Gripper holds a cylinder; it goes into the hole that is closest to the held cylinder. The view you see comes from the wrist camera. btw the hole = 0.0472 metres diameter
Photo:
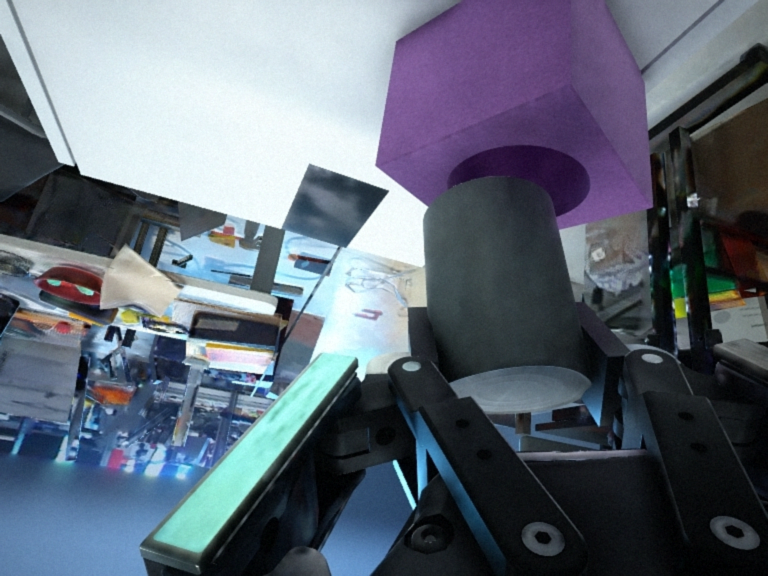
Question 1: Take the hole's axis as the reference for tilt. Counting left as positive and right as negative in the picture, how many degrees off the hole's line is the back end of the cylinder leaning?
-10°
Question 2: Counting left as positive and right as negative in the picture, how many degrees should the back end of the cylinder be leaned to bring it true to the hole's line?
10°
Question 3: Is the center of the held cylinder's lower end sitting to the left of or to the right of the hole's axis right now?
left
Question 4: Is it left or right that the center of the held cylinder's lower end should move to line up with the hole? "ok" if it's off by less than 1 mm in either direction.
right
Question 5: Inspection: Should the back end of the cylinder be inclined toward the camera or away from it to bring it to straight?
The back end should be inclined 6° away from the camera.
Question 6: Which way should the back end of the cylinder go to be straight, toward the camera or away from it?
Away from the camera, by 6°.
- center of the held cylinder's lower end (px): (486, 217)
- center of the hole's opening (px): (516, 189)
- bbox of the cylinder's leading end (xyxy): [422, 173, 552, 253]
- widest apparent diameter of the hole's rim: 143 px
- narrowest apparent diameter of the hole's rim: 78 px
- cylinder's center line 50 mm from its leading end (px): (506, 353)
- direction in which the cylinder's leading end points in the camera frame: [-0.02, -0.87, 0.50]
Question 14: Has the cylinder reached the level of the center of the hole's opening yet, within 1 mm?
no
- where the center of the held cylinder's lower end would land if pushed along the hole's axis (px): (488, 189)
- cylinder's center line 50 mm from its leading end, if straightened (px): (476, 359)
